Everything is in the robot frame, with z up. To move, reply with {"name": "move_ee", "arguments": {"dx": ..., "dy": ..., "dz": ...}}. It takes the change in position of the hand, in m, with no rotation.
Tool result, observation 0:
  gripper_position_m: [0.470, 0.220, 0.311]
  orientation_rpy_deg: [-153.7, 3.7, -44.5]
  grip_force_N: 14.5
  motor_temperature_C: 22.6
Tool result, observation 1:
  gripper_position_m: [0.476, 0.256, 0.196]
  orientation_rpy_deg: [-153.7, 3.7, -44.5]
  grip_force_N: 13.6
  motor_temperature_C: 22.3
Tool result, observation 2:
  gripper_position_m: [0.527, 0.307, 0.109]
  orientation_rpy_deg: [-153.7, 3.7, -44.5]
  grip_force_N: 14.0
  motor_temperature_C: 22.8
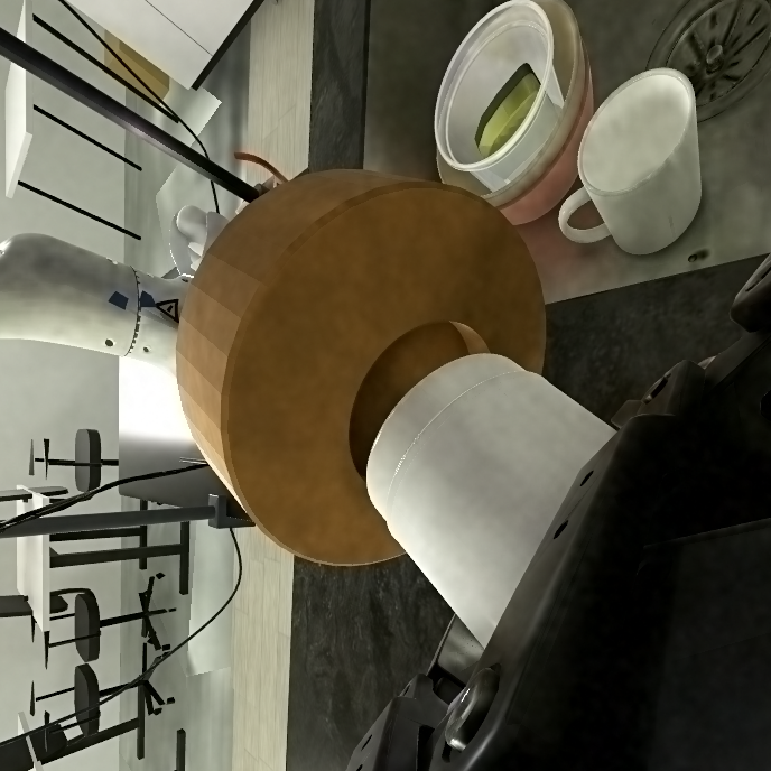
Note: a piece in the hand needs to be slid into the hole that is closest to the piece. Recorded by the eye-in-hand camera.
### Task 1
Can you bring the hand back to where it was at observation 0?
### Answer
{"name": "move_ee", "arguments": {"dx": -0.057, "dy": -0.087, "dz": 0.202}}
